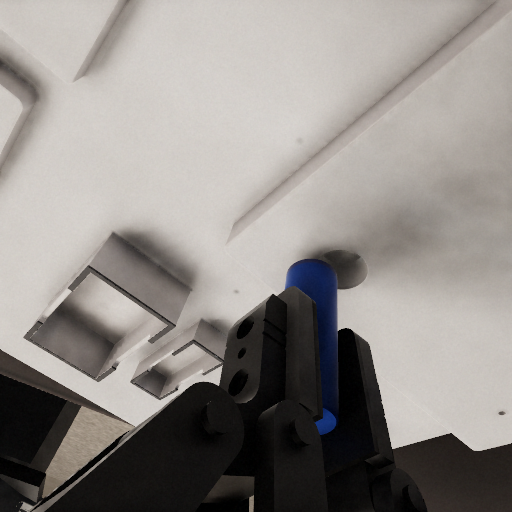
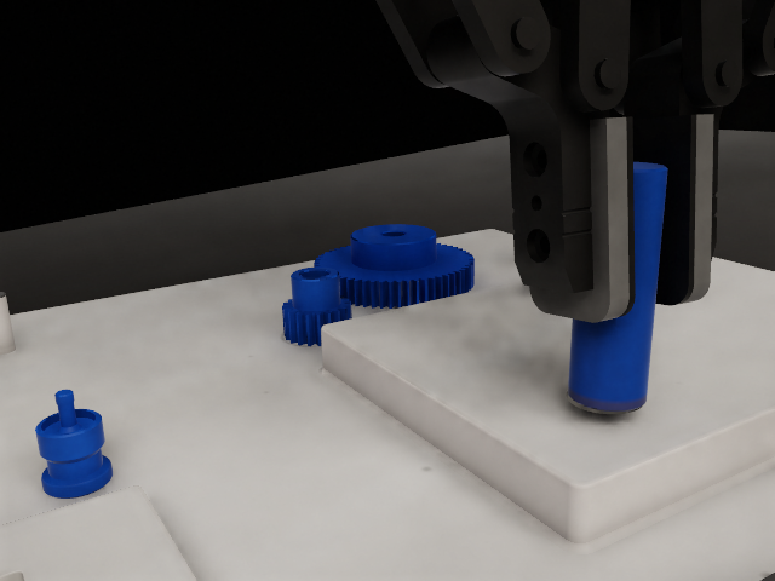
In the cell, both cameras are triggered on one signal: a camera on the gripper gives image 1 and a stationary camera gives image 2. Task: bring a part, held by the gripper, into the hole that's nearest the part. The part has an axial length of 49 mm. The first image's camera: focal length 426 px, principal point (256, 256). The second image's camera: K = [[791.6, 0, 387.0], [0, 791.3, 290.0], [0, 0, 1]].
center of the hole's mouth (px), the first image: (340, 270)
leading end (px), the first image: (311, 276)
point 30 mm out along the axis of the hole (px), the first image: (337, 343)
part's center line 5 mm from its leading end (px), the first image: (310, 287)
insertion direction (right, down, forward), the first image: [0.18, -0.63, 0.75]
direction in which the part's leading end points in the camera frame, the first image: [0.14, -0.65, 0.75]
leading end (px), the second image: (606, 397)
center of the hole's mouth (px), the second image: (604, 396)
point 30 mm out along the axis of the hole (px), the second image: (612, 268)
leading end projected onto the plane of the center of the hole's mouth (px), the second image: (605, 414)
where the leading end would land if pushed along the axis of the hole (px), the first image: (312, 268)
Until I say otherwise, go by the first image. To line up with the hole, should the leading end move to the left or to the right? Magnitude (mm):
9.1 mm right
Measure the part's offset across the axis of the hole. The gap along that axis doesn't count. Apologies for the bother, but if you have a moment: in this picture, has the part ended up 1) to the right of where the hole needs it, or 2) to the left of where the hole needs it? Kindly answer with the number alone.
2
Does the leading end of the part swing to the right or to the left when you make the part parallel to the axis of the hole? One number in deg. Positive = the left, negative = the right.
-3
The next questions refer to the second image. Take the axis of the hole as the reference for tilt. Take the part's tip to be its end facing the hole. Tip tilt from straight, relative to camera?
3° toward the camera.
